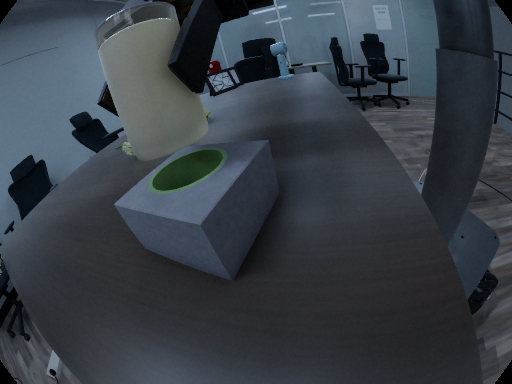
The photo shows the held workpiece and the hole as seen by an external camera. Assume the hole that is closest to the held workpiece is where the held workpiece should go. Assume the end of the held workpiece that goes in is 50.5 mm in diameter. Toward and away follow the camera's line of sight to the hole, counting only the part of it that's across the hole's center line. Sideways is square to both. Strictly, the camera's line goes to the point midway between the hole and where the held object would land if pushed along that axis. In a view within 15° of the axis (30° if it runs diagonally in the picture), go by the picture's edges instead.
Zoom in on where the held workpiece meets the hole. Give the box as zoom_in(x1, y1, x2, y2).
zoom_in(60, 0, 330, 270)
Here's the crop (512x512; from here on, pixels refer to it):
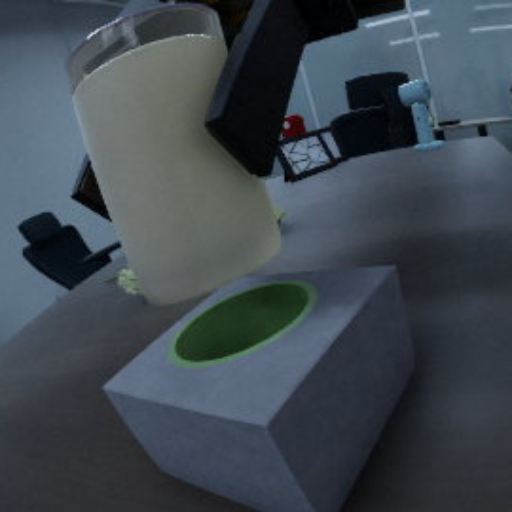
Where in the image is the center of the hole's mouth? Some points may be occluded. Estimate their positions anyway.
x=239, y=317
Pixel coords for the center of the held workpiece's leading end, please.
x=214, y=271
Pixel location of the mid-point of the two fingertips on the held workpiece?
x=160, y=180
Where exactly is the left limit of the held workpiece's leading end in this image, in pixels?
x=148, y=300
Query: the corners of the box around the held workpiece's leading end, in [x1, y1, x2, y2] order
[148, 242, 282, 307]
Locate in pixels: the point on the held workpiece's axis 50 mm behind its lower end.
x=165, y=131
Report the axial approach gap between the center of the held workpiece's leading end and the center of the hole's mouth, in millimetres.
19.0 mm
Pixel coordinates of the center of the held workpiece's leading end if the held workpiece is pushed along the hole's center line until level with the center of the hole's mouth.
x=234, y=318
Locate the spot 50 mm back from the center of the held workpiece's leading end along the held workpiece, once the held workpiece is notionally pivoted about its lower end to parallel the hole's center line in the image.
x=163, y=132
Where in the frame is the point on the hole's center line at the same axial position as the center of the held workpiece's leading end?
x=219, y=269
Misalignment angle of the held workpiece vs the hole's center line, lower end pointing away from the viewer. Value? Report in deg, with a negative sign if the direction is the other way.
-1
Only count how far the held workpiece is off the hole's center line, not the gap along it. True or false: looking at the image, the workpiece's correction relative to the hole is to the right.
True
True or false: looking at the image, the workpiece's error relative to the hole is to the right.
False
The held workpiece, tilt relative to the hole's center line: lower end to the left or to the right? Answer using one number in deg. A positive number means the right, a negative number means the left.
-1
